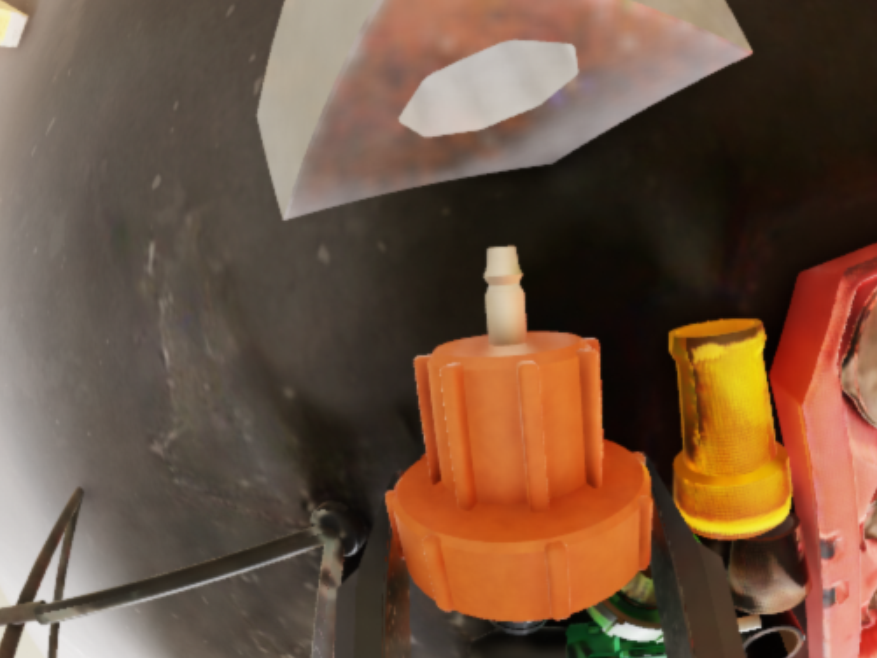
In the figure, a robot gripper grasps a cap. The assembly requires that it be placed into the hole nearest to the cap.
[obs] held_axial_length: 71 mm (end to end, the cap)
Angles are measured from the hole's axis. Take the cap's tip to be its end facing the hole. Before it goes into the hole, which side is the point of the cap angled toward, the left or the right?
It's angled toward the right.
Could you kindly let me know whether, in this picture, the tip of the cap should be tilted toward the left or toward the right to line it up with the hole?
The tip should be tilted toward the left.
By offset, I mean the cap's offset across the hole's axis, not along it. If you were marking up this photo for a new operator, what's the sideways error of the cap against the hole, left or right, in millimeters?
Left, 10 mm
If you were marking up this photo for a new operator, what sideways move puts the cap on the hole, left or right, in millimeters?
Right, 10 mm
